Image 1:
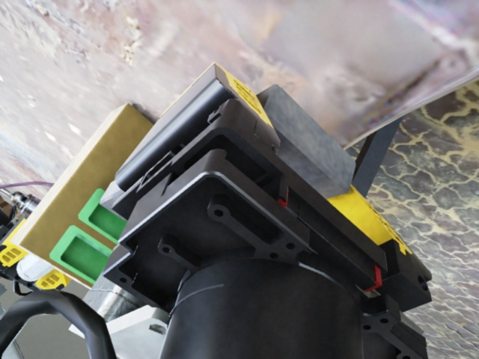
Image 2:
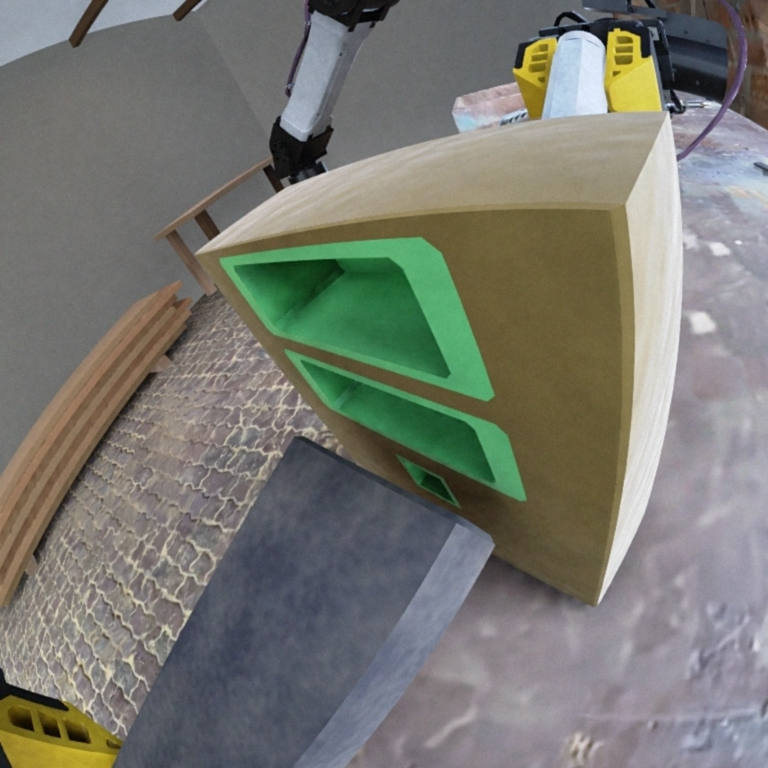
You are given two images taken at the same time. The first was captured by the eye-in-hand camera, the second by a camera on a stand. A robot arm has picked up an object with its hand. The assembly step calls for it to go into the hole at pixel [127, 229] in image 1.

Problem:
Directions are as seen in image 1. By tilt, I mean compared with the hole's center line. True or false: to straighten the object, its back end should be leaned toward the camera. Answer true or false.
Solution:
true
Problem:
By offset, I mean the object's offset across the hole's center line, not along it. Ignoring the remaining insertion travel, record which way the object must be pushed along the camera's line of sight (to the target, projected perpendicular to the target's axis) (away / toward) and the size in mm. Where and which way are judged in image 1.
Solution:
Toward, 1.7 mm
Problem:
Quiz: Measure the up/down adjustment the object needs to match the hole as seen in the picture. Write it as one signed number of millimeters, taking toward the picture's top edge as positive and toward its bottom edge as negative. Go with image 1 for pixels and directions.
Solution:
-11.7 mm
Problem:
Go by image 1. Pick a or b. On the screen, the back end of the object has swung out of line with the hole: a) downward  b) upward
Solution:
b
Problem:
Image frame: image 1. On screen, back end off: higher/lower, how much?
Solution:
Higher, 11°
